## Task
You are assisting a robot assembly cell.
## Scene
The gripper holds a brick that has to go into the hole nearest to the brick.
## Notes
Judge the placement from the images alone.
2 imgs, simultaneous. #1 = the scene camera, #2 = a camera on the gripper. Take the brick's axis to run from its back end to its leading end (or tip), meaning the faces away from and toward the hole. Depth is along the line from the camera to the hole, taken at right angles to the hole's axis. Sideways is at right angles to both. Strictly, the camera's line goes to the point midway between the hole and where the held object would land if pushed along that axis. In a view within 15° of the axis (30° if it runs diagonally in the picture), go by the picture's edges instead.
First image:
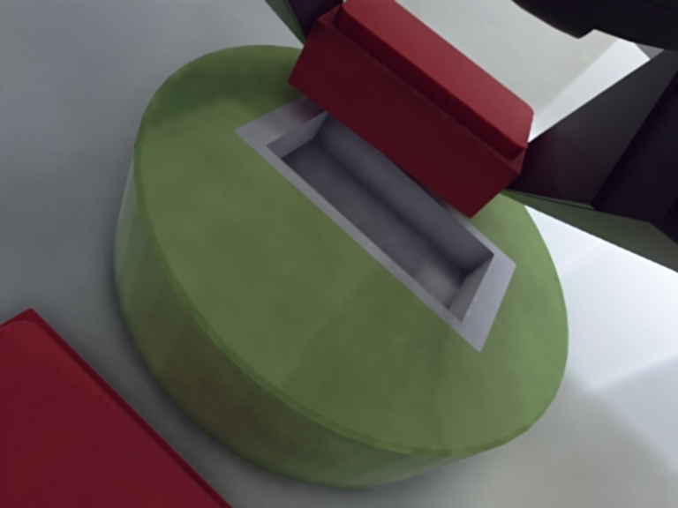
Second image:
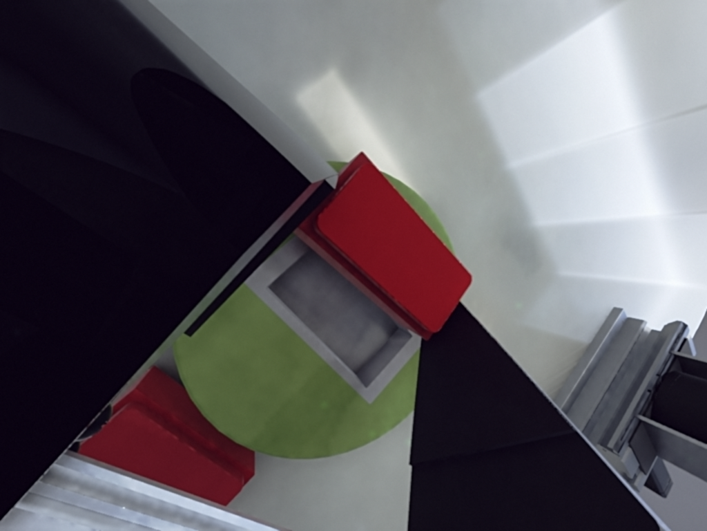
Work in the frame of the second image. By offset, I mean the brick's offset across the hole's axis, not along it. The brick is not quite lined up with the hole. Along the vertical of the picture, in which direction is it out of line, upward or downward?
Upward
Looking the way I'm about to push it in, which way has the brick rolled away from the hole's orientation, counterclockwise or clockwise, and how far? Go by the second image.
Counterclockwise, 8°.
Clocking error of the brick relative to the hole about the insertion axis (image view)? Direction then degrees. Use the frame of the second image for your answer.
CCW 8 deg
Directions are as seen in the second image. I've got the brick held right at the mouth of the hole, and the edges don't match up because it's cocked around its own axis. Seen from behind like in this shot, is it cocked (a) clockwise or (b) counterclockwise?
b
